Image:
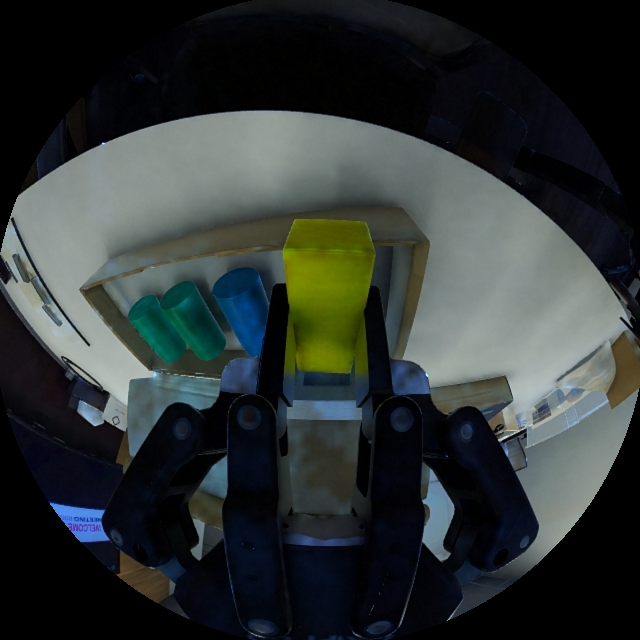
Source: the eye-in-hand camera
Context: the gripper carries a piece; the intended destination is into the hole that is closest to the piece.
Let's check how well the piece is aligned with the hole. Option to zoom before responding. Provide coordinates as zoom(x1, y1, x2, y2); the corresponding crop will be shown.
zoom(130, 210, 430, 510)
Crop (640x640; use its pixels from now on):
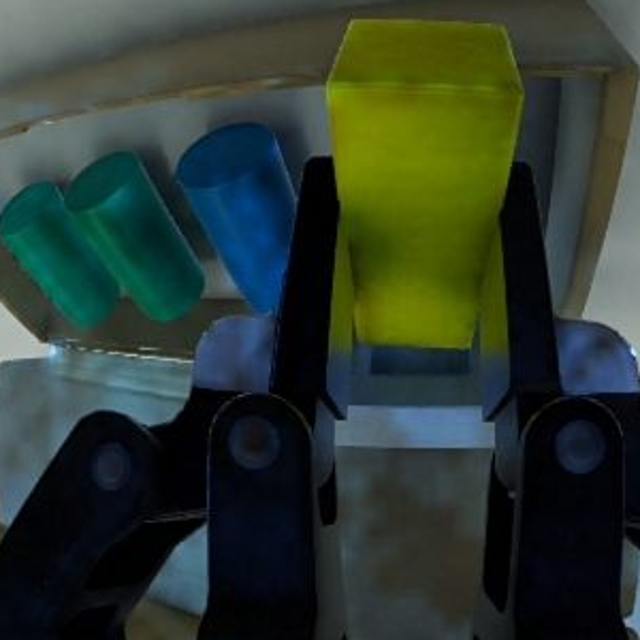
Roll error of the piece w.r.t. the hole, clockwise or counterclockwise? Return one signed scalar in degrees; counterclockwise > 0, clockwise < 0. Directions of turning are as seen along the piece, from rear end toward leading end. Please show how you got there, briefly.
Across its leading end, its midline runs from (362, 304) to (469, 309)
Matched to the hole, that would run from (362, 304) to (469, 309)
So it's rolled about 0°
=> 0
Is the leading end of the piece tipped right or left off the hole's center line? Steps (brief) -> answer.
Leading end at (415, 307)
50 mm back along its center line: (424, 111)
If it were straight, that would be at (385, 109)
The difference has a component of 38.0 px right
At about 6.92 px/mm, that's 38.0 / 6.92 = 5.5 mm
Its rear end leans asin(5.5 / 50) = 6° that way, so its leading end points left
=> left
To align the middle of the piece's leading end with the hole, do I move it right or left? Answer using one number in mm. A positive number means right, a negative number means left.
-0.9
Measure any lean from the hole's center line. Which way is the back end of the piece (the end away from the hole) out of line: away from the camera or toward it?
Toward it
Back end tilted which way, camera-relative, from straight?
Toward the camera.
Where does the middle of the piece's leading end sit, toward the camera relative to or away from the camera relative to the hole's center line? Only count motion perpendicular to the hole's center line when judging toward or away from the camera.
toward
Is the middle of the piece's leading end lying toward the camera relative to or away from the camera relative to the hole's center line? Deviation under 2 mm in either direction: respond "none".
toward
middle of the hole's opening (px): (415, 330)
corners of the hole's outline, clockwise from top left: (366, 291), (469, 289), (471, 374), (356, 374)
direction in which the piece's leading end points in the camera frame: [-0.01, 0.67, 0.74]
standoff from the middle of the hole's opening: 18.2 mm
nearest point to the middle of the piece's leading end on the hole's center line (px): (408, 288)
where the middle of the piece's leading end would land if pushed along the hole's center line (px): (421, 347)
